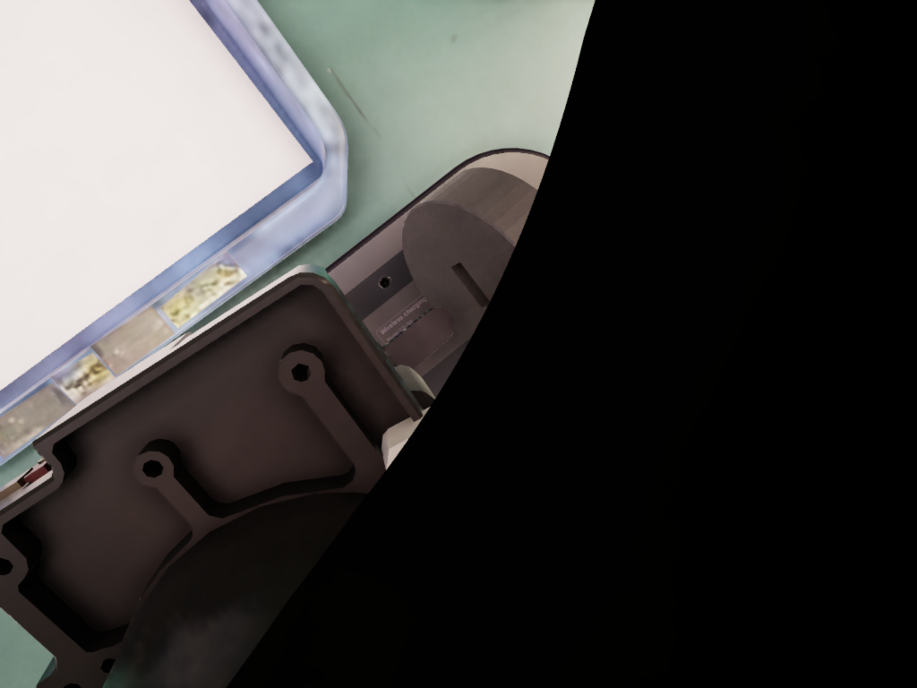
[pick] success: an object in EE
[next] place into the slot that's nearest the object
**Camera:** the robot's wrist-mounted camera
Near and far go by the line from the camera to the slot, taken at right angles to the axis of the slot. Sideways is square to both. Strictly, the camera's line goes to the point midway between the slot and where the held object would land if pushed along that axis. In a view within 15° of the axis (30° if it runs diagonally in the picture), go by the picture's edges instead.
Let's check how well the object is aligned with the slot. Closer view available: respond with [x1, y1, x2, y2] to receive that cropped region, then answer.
[360, 250, 520, 410]
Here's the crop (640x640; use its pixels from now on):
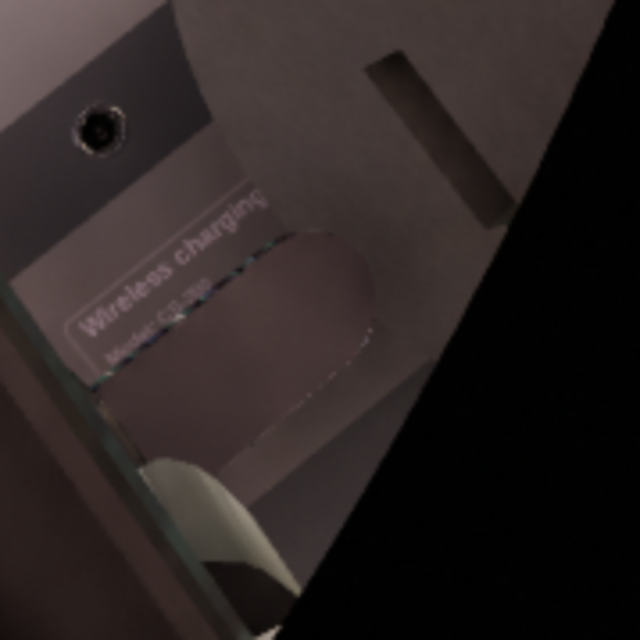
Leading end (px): (361, 260)
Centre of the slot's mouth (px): (444, 142)
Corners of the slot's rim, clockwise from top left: (362, 68), (400, 48), (526, 216), (486, 231)
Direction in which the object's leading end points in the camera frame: [0.70, -0.60, 0.39]
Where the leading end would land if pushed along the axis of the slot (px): (412, 211)
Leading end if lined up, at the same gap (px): (390, 192)
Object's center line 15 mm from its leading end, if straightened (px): (247, 369)

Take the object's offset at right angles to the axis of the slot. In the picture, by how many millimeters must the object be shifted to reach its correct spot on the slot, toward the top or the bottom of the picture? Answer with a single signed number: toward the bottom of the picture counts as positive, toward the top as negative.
-2.4 mm

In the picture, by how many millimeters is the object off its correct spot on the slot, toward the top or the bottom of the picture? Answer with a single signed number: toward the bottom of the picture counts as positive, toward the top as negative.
+2.4 mm

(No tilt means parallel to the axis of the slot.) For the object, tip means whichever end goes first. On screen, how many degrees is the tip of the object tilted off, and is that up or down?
4°, down

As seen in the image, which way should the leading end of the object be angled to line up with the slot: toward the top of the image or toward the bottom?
top

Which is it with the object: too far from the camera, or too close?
Too far from the camera, 11.5 mm.

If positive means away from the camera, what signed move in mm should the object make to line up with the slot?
-11.5 mm

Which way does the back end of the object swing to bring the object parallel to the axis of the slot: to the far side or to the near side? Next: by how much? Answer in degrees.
5° to the near side

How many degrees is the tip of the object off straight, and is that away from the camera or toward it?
5°, toward the camera
